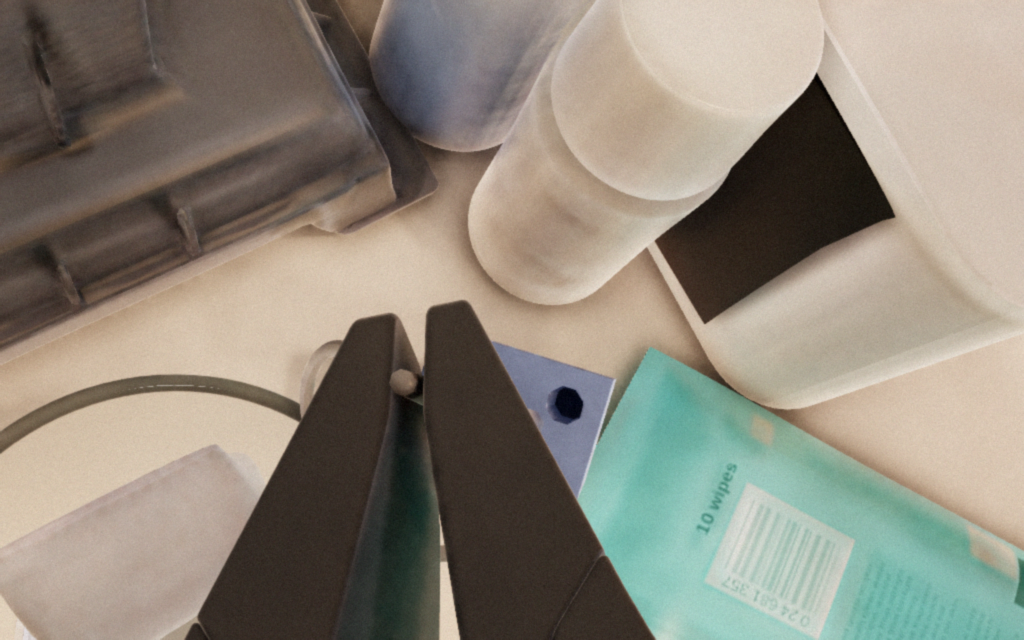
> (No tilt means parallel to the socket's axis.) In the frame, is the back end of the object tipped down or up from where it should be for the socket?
up

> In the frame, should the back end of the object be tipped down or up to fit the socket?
down

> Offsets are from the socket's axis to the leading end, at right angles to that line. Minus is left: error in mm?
-6.2 mm

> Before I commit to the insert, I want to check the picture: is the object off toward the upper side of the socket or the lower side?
It's off toward the lower side in the picture.

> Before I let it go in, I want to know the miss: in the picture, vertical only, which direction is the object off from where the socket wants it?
Down

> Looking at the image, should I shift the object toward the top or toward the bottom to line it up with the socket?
Shift it toward the top of the image.
